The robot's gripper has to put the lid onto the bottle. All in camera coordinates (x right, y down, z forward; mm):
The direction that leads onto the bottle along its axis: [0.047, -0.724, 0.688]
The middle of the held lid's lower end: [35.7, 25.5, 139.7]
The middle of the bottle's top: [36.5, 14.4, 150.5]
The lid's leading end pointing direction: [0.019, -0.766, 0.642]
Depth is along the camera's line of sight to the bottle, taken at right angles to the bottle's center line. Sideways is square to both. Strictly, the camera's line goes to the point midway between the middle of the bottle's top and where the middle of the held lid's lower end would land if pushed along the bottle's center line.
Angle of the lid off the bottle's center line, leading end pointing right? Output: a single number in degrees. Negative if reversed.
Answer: -1

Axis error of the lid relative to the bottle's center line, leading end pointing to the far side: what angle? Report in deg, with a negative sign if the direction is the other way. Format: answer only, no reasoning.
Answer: -4

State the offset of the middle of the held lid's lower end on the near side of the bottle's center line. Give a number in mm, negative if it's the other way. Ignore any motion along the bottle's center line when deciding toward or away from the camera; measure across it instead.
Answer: 0.3
